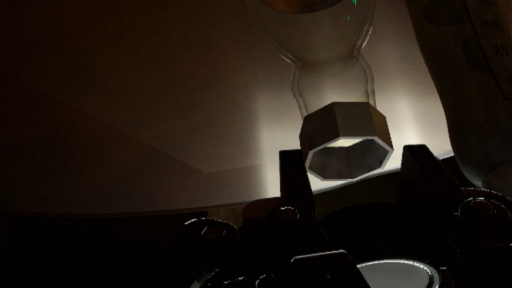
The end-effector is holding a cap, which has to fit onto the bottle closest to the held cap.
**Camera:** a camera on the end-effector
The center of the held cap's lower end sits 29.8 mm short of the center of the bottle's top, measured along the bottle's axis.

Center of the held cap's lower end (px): (363, 235)
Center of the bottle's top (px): (348, 160)
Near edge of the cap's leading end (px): (356, 201)
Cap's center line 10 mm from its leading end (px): (370, 266)
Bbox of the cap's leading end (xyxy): [302, 199, 423, 265]
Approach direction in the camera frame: [-0.07, -0.84, 0.55]
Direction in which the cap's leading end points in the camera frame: [-0.06, -0.75, 0.66]
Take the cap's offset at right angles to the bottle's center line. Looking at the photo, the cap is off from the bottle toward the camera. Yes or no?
Yes
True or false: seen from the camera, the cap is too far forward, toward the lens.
True
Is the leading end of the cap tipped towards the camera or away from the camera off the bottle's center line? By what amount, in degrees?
8.3° away
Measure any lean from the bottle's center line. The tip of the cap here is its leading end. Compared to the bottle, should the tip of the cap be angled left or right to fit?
Right.
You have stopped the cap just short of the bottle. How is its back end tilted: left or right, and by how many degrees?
Right, 1.7°
